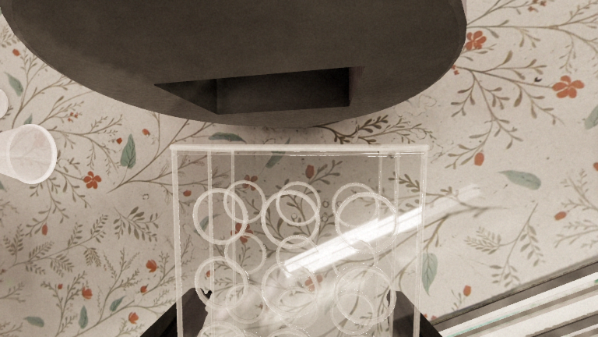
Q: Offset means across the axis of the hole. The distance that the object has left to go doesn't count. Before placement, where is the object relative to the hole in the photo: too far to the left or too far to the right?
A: It's too far to the right.
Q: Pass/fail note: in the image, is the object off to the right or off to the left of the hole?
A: Off to the right
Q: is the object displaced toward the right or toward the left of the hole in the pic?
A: toward the right
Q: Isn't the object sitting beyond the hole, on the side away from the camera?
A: No
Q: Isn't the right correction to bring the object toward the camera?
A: No
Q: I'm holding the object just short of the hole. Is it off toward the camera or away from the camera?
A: It's off toward the camera.
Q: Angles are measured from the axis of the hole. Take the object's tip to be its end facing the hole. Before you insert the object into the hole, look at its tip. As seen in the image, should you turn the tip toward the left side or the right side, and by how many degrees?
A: The left side, 1.7 degrees
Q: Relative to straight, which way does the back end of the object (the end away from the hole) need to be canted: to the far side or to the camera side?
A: Camera side
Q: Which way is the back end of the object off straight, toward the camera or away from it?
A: Away from the camera, by 3.1°.
